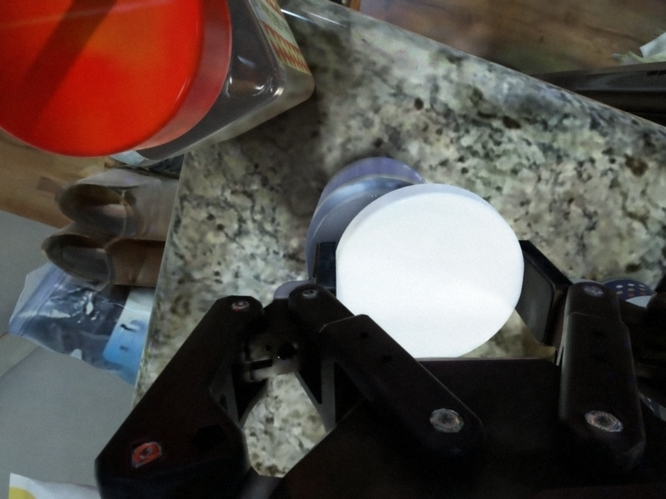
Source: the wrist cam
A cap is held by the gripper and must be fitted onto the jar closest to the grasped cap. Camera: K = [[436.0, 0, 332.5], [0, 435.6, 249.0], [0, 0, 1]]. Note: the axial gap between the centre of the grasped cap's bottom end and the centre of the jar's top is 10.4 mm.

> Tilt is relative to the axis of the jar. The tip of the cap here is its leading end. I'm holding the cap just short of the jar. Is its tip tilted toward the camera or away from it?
Toward the camera.

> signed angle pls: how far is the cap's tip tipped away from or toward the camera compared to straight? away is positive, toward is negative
-3°

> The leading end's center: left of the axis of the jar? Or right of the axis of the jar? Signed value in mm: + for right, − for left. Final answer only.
+15

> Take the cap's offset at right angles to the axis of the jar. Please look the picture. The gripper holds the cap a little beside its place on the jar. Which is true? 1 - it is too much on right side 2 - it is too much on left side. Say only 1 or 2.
1

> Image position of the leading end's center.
(422, 271)

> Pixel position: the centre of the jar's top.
(381, 267)

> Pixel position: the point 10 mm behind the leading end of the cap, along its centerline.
(427, 283)

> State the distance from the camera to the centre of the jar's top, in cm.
17.2 cm

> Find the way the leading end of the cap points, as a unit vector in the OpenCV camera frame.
[0.02, -0.38, 0.93]

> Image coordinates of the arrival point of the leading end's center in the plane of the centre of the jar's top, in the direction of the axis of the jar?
(418, 261)

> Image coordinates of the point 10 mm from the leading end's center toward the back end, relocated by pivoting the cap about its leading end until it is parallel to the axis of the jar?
(426, 282)
